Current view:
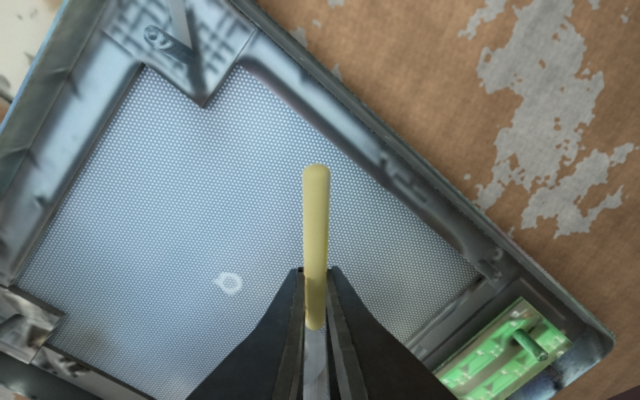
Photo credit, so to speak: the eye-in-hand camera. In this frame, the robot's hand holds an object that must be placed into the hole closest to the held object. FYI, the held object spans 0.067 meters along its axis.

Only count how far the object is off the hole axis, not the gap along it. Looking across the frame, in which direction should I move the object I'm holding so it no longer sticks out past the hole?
To the left.
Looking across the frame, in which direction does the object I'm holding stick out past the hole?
To the right.
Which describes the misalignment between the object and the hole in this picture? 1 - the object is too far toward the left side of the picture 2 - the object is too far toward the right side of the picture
2
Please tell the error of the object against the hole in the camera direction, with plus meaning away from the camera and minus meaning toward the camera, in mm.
-1 mm
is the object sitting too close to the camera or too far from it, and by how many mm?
too close to the camera, 1 mm
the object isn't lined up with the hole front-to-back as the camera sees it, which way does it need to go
back, away from the camera
